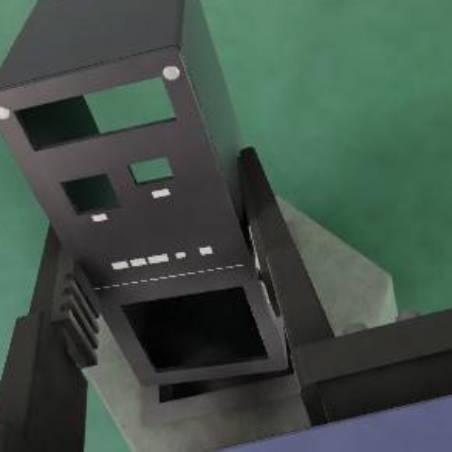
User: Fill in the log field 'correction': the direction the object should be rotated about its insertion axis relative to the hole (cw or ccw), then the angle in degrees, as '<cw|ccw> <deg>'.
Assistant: ccw 6
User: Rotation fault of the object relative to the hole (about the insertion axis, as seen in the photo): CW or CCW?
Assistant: CW
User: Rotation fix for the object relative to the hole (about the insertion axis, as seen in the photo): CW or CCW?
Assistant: CCW
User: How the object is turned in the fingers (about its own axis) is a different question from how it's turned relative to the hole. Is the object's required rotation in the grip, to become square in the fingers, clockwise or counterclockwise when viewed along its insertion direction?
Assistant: Counterclockwise
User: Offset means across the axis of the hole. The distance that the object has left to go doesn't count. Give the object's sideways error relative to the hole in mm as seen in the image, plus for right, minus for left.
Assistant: -2.9 mm
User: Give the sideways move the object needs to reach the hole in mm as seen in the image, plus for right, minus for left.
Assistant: +2.9 mm
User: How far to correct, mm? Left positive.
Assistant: -2.9 mm
